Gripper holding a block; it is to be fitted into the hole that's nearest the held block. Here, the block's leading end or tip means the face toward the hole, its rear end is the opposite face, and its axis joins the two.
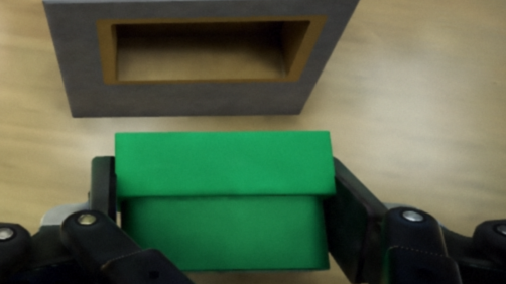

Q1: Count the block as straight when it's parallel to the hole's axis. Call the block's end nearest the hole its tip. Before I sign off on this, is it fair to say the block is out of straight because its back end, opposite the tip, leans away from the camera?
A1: Yes
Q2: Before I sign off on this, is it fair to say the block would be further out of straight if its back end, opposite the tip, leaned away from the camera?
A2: Yes
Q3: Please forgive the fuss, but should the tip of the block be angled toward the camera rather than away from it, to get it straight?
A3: No
